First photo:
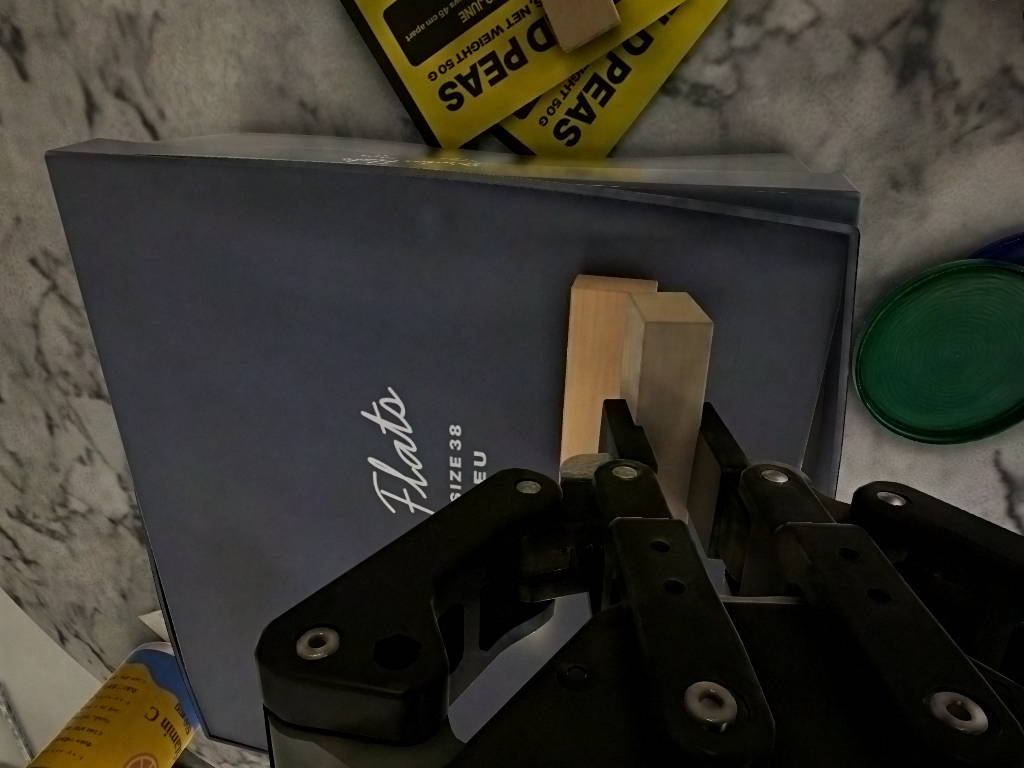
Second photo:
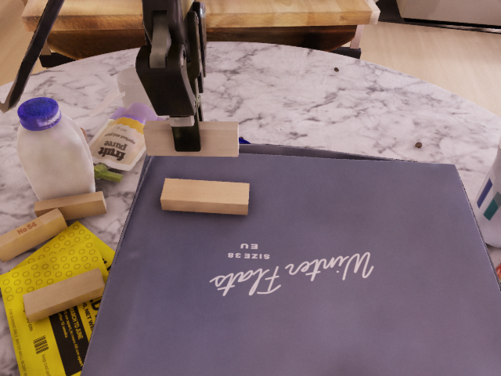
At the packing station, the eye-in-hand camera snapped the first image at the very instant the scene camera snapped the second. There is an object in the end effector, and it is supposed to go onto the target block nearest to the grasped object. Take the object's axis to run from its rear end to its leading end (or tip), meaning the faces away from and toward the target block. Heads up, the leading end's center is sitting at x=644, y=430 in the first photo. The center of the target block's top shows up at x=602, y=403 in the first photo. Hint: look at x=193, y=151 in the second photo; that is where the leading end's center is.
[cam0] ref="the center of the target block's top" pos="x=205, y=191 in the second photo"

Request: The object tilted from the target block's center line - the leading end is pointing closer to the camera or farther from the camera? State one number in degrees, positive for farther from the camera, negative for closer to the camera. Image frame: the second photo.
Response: -11.7

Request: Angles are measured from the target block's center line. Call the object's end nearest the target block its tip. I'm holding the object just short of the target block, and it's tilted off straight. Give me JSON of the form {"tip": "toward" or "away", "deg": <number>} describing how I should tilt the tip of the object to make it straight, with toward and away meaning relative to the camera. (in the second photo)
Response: {"tip": "away", "deg": 11.7}

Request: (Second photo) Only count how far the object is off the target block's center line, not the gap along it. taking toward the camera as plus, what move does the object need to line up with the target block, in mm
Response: +15 mm

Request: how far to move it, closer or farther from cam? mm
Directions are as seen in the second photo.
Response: closer, 15 mm

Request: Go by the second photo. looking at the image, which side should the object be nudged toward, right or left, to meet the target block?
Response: right

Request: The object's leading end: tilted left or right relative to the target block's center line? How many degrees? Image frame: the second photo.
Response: right, 0.9°

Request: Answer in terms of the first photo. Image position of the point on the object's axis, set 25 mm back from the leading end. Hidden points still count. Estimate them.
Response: x=662, y=478

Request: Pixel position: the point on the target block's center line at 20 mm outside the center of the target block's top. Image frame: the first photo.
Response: x=596, y=433

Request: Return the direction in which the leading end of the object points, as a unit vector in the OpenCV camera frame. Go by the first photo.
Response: [0.02, -0.38, 0.92]

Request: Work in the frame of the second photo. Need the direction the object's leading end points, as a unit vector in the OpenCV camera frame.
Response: [0.00, 0.80, 0.60]

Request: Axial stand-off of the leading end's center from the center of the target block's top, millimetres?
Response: 34 mm

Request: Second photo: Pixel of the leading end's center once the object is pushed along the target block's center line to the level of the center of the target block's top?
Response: x=195, y=179

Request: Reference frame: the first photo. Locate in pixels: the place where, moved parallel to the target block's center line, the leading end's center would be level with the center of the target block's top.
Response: x=649, y=378

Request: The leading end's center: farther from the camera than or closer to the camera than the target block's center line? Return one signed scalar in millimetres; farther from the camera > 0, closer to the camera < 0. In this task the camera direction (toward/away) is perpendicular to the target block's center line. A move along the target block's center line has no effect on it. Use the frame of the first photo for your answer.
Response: -11

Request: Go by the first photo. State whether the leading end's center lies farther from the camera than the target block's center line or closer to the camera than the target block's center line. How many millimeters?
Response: closer, 11 mm
